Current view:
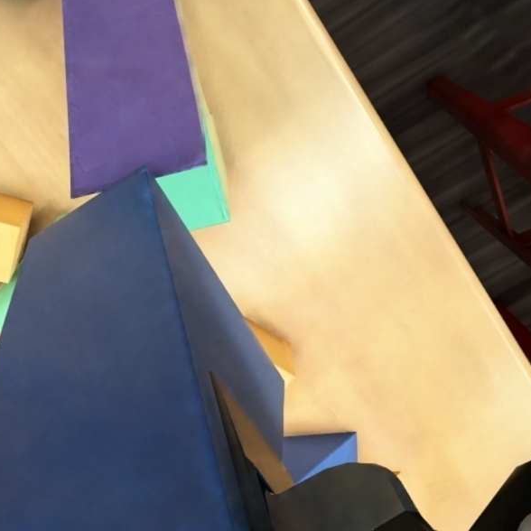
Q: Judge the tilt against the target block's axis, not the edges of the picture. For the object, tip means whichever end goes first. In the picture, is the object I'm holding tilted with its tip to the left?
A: Yes

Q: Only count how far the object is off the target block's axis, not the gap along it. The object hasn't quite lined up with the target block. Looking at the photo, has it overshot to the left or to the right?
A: It has overshot to the right.

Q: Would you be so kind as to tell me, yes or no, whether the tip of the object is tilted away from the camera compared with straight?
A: Yes

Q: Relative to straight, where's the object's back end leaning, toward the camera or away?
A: It's leaning toward the camera.

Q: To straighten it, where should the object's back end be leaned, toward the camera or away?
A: It should be leaned away from the camera.

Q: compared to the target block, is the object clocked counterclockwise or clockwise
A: counterclockwise

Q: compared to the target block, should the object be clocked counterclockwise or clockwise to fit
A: clockwise

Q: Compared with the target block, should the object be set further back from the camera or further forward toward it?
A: Further back

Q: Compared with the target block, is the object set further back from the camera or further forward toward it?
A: Further forward

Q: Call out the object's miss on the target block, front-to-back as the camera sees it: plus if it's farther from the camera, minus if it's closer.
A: -5 mm
